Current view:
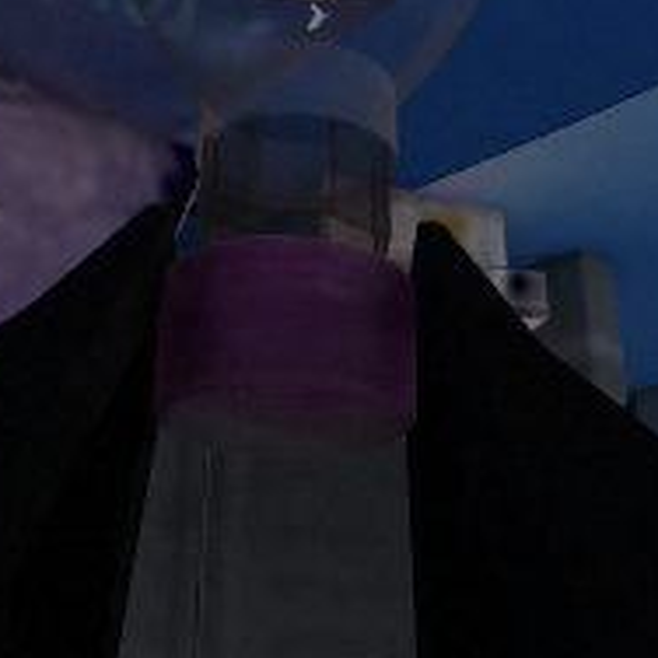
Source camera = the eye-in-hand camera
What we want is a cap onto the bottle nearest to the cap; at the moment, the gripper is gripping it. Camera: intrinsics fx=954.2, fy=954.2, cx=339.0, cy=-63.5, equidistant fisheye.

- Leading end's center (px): (289, 294)
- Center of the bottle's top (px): (293, 249)
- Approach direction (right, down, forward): [0.01, -0.74, 0.67]
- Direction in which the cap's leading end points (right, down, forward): [0.01, -0.68, 0.73]
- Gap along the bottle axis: 6 mm
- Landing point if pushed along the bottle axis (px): (290, 248)
